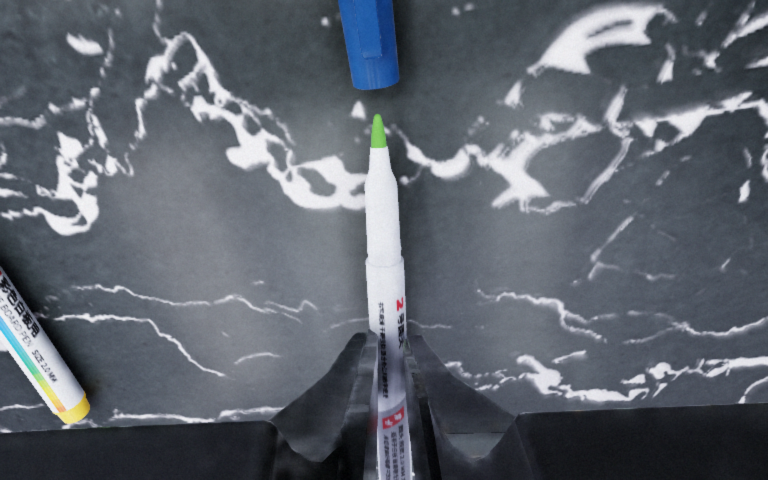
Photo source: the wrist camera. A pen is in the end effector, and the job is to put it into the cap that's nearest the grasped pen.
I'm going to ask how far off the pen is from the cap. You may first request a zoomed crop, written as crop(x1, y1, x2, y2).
crop(260, 60, 470, 270)
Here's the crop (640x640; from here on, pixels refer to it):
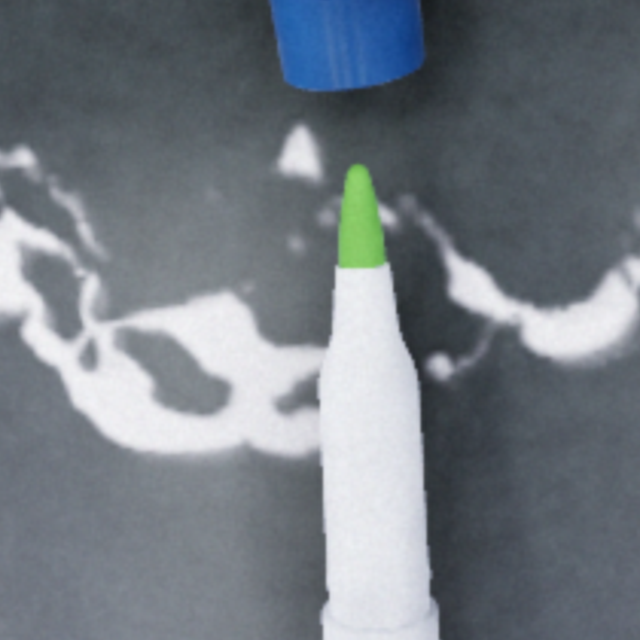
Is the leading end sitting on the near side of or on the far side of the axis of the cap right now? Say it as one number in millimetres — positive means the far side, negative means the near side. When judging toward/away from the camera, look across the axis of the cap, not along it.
-3.5
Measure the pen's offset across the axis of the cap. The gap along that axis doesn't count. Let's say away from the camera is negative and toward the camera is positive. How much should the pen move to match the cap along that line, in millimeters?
-3.5 mm
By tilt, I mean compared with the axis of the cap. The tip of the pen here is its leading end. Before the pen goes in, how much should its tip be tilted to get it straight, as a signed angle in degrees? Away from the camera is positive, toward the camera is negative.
-10.3°
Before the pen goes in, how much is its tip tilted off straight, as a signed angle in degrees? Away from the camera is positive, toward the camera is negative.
+10.3°
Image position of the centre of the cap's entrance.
(354, 68)
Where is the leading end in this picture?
(357, 164)
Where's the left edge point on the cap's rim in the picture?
(293, 77)
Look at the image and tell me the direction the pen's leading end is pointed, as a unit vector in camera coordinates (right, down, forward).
[-0.05, -0.92, -0.38]
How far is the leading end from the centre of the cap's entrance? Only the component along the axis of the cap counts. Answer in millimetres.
6.2 mm
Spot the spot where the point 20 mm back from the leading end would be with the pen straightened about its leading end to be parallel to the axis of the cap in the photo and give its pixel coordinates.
(389, 397)
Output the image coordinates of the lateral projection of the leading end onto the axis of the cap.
(365, 147)
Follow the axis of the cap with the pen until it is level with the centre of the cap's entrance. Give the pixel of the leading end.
(346, 83)
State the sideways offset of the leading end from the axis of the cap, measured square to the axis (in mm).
3.6 mm
